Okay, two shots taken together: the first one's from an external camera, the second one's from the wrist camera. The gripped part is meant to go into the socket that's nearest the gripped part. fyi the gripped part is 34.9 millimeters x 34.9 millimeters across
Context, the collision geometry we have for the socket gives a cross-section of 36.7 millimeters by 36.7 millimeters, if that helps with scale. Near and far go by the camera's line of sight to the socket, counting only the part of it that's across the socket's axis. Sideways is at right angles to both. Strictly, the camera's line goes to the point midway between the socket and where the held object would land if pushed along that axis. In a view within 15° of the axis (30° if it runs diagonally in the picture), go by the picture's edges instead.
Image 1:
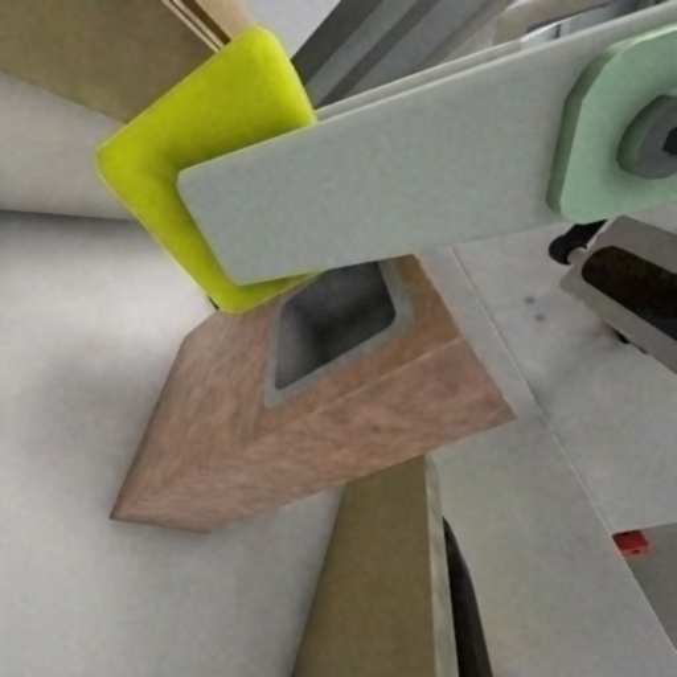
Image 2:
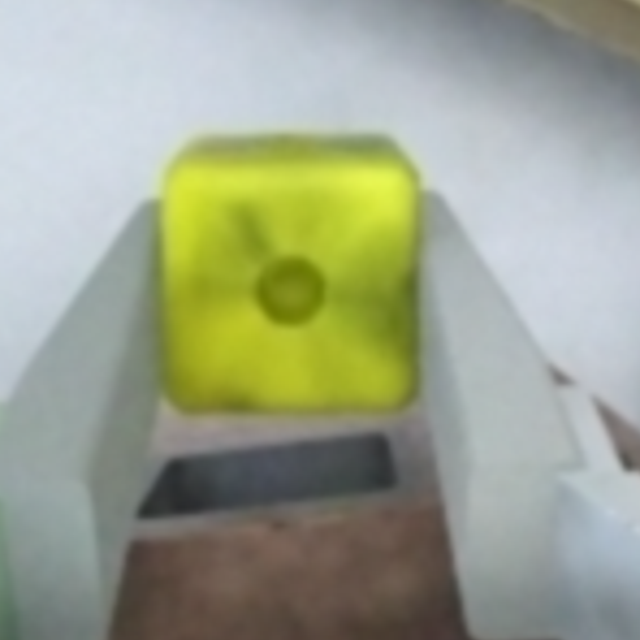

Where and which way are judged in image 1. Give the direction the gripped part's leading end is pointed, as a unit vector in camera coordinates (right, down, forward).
[0.46, 0.69, 0.56]
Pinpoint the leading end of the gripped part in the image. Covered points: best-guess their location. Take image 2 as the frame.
(290, 376)
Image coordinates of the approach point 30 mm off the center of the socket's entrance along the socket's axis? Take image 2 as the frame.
(249, 273)
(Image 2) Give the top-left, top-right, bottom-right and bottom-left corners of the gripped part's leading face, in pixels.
(187, 340), (391, 339), (416, 418), (165, 420)
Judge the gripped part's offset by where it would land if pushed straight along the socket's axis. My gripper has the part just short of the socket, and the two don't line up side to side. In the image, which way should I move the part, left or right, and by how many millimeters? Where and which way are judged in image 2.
Left, 4.3 mm
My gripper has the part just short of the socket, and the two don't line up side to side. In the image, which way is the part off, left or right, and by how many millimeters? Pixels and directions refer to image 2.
Right, 4.3 mm
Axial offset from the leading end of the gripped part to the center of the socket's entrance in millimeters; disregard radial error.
14.4 mm
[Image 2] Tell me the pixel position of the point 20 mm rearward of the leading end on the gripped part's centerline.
(290, 244)
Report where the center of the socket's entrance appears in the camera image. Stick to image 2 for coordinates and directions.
(272, 471)
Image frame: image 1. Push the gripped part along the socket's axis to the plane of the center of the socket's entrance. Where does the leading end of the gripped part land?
(335, 293)
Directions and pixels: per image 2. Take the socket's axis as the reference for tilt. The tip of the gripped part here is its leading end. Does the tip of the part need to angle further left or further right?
Further right
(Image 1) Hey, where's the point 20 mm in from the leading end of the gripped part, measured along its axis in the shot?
(250, 178)
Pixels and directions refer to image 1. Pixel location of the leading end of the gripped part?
(300, 258)
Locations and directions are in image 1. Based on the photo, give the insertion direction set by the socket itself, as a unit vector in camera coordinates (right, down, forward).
[0.61, 0.53, 0.59]
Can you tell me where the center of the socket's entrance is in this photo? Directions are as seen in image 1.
(325, 311)
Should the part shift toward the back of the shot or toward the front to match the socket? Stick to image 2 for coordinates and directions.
Toward the back
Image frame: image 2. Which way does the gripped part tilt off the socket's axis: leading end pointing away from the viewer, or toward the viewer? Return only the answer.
Away
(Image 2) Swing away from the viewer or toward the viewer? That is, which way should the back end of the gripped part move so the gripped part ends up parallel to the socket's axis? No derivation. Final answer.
Away
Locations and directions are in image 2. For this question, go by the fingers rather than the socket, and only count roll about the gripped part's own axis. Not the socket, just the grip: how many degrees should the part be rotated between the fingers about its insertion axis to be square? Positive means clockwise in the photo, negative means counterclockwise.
2°
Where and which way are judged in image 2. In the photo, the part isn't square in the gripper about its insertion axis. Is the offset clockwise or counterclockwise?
Counterclockwise
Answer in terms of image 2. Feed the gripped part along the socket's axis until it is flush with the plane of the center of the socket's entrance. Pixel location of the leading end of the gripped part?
(301, 474)
